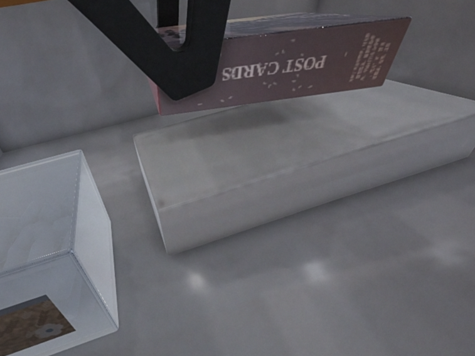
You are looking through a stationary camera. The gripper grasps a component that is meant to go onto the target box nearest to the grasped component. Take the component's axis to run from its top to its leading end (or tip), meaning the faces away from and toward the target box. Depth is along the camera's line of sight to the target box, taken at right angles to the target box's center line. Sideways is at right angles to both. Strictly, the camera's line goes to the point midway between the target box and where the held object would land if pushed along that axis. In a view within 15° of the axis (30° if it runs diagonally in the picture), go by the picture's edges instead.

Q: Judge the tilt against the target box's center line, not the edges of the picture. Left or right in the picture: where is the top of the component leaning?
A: Right
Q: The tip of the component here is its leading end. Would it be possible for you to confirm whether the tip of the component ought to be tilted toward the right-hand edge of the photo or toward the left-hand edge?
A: It ought to be tilted toward the right-hand edge.
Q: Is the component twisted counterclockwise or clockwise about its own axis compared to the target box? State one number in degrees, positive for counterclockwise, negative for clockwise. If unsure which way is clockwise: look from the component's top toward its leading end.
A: -7
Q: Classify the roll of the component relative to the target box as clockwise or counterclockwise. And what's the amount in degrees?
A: clockwise, 7 deg
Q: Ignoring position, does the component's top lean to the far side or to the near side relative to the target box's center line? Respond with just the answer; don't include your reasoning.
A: far side
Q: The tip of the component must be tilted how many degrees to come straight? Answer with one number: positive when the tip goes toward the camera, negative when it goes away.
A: -2°
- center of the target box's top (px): (291, 121)
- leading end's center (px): (240, 80)
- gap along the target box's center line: 2.17 cm
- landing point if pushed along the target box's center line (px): (239, 122)
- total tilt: 4 deg
